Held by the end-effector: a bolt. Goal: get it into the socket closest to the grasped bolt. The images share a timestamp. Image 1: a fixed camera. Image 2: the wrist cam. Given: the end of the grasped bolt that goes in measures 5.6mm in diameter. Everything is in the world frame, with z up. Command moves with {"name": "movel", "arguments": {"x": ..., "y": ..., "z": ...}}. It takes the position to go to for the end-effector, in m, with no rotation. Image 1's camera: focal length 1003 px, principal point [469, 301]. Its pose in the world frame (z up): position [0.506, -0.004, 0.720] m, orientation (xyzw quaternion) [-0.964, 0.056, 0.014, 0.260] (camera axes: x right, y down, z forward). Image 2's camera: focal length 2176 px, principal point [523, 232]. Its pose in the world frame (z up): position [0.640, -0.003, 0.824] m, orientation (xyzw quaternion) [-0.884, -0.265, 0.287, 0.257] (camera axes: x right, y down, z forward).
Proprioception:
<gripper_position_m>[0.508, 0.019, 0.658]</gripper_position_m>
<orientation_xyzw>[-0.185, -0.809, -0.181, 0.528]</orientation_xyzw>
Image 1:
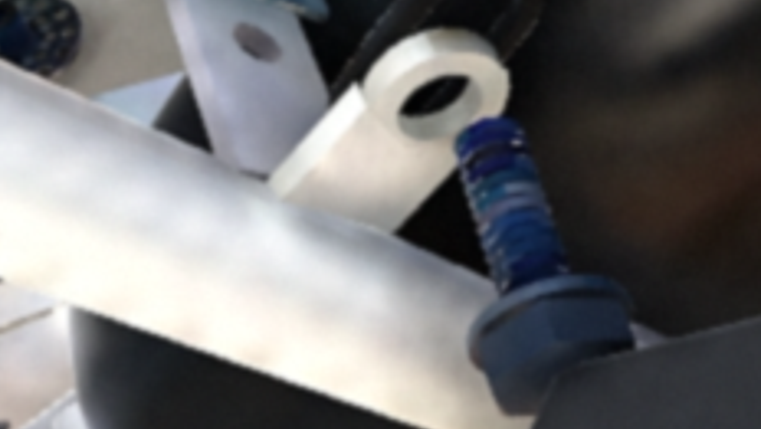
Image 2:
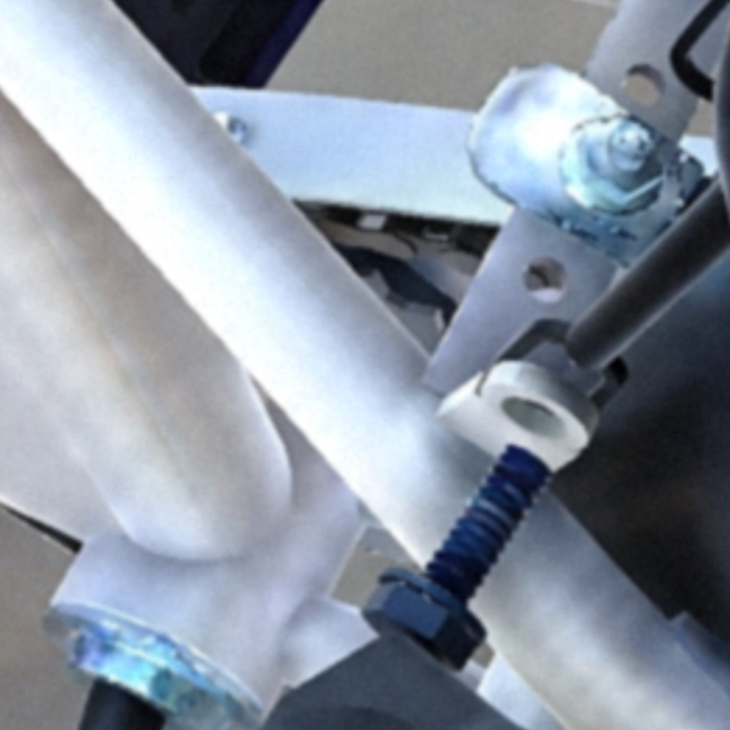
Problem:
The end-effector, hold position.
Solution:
{"name": "movel", "arguments": {"x": 0.508, "y": 0.019, "z": 0.658}}

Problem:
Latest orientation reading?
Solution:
[-0.185, -0.809, -0.181, 0.528]
